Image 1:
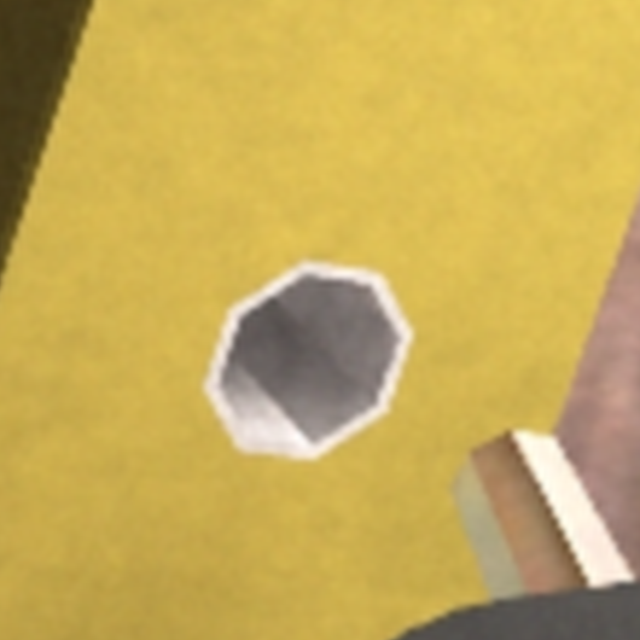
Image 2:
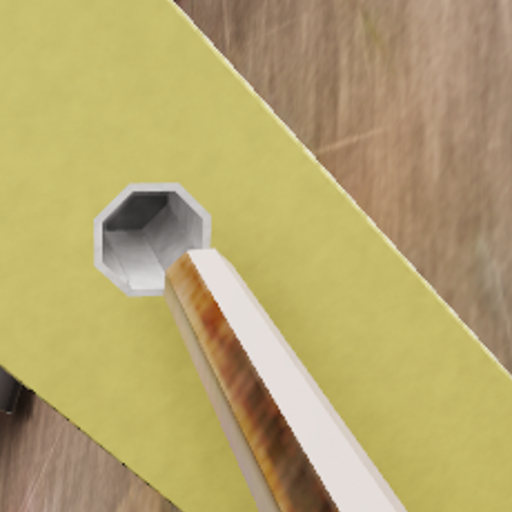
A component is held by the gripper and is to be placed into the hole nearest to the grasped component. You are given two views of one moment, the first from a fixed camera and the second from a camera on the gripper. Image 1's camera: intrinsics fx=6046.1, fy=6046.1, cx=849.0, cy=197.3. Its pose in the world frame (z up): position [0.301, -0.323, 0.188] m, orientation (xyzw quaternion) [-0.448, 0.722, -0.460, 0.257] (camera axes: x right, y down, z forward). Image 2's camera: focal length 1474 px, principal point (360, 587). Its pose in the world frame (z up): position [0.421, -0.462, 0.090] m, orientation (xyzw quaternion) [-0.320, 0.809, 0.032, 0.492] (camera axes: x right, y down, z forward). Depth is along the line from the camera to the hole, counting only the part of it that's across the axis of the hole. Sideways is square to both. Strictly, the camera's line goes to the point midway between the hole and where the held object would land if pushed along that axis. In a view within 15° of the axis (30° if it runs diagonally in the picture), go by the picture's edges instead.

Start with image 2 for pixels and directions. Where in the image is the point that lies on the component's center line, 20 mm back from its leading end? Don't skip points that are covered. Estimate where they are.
(287, 436)
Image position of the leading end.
(197, 279)
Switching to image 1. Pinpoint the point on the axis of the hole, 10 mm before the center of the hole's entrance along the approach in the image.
(390, 449)
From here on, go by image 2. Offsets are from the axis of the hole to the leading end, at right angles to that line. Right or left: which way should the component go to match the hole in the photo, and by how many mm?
Left, 1.7 mm
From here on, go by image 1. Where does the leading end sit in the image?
(509, 478)
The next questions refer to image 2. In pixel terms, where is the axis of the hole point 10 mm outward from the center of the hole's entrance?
(176, 284)
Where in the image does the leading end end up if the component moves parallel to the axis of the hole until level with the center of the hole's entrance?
(153, 204)
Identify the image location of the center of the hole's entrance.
(153, 240)
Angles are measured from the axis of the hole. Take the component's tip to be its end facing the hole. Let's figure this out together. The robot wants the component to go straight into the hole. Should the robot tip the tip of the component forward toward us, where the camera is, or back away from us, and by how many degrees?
Back away from us, 13 degrees.
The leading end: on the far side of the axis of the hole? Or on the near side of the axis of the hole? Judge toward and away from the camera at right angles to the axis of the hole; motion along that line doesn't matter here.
near side
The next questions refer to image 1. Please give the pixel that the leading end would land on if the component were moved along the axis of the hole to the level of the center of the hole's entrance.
(365, 325)
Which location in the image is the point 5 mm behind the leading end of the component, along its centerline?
(540, 544)
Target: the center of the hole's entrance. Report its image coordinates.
(309, 361)
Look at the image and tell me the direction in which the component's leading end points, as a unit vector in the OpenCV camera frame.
[-0.33, -0.59, 0.74]
